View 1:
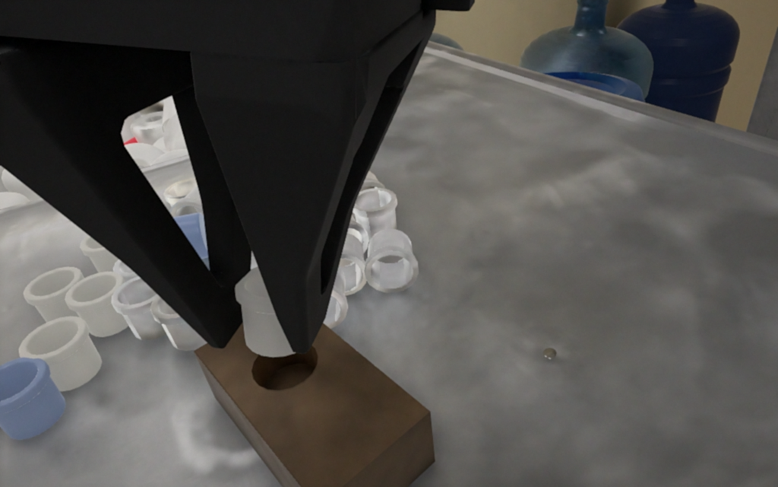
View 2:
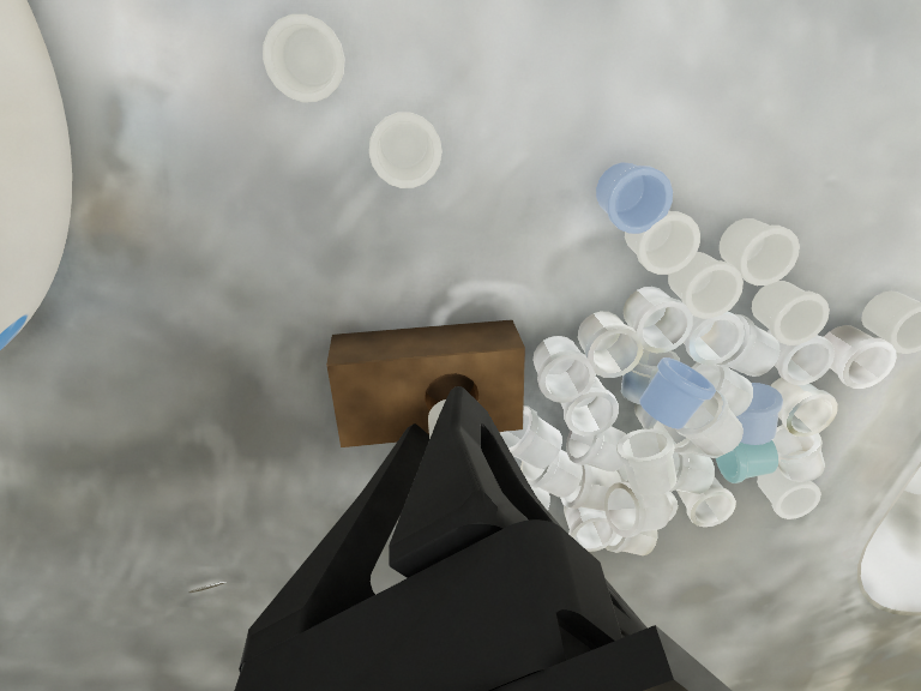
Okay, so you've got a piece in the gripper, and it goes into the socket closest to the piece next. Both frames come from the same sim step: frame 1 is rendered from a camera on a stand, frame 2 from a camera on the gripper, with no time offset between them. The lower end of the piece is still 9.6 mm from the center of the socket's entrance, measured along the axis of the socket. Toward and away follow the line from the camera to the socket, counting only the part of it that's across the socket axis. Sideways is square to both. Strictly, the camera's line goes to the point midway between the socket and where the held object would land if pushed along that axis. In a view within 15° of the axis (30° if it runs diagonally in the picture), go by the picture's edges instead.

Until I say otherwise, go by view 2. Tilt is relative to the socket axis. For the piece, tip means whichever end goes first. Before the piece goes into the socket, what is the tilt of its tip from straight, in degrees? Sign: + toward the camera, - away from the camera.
+13.5°
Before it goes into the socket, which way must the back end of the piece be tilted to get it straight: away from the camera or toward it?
The back end must be tilted 13.5° toward the camera.
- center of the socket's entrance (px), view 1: [285, 363]
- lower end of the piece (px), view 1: [278, 338]
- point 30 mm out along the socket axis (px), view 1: [257, 277]
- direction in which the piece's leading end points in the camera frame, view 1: [-0.06, 0.91, 0.42]
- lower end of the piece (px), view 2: [454, 414]
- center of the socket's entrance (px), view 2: [451, 396]
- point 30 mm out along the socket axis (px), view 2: [462, 454]
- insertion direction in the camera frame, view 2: [-0.11, -0.47, 0.87]
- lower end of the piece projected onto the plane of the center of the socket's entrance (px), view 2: [451, 397]
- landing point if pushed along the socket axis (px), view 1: [286, 363]
